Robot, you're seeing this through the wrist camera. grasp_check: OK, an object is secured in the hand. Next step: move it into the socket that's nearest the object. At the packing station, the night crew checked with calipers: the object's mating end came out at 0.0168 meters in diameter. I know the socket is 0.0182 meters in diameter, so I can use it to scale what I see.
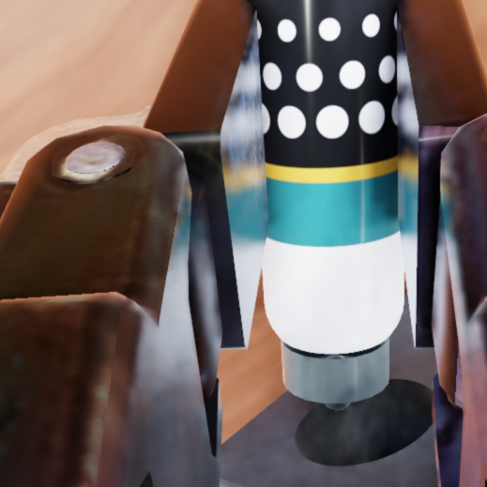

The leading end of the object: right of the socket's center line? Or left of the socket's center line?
Left
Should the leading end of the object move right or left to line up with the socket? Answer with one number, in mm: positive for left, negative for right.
-2.8
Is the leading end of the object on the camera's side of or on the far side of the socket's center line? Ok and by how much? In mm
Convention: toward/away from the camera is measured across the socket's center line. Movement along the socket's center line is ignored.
Far side, 2.5 mm
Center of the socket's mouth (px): (365, 420)
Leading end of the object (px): (337, 408)
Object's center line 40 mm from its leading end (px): (326, 83)
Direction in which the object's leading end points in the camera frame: [0.06, 0.92, 0.39]
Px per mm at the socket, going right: 8.2
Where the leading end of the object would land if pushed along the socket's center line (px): (340, 417)
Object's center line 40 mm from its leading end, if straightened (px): (228, 104)
